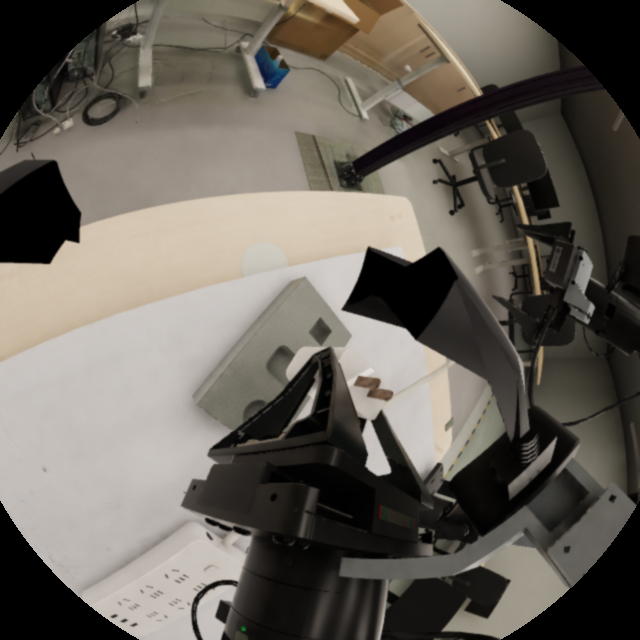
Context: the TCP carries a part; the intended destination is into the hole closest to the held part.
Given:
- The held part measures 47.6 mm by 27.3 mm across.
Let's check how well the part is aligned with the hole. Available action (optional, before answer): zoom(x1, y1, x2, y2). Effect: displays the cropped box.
zoom(210, 280, 430, 500)
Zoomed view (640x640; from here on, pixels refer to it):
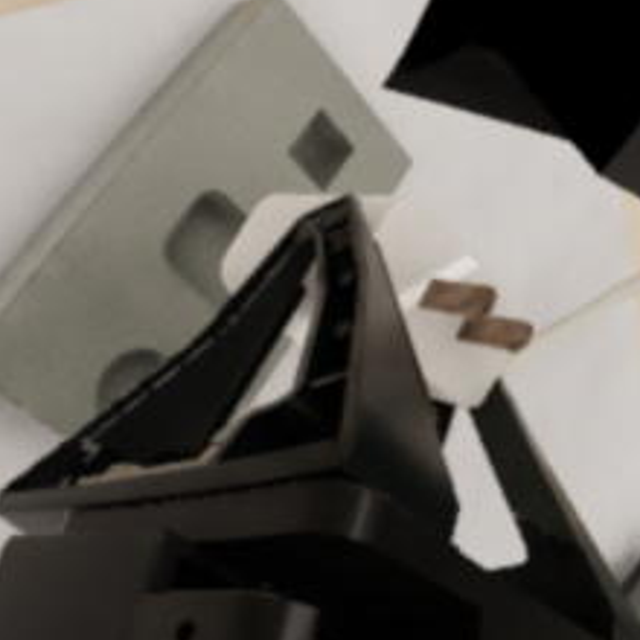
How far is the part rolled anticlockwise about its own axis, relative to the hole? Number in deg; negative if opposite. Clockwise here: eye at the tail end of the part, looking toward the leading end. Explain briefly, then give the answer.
Across its leading end, its midline runs from [277, 328] to [330, 240]
Matched to the hole, that would run from [274, 326] to [333, 242]
So it's rolled about 5° anticlockwise
Final answer: +5
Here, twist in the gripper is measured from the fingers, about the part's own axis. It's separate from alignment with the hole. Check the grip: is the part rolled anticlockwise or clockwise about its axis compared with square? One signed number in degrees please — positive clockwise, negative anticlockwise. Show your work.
Across its leading end, its midline runs from [277, 328] to [330, 240]
Square in the fingers, that would run from [274, 325] to [333, 242]
So it's rolled about 5° anticlockwise
Final answer: -5
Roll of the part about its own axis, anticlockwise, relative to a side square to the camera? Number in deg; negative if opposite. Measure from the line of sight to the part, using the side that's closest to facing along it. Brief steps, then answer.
Across its leading end, its midline runs from [277, 328] to [330, 240]
Square to the camera, that would run from [294, 335] to [315, 231]
So it's rolled about 23° clockwise
Final answer: -23
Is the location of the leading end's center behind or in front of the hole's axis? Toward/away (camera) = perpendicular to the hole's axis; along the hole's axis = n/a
in front
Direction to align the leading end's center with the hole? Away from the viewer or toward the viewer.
away
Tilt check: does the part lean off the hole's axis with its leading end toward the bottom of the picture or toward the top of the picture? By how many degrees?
1 degree down
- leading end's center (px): [304, 283]
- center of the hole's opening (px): [235, 266]
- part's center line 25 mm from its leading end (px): [368, 296]
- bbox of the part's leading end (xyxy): [219, 198, 378, 361]
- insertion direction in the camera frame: [-0.60, 0.04, 0.80]
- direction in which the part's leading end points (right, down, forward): [-0.57, 0.07, 0.81]
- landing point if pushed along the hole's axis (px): [214, 261]
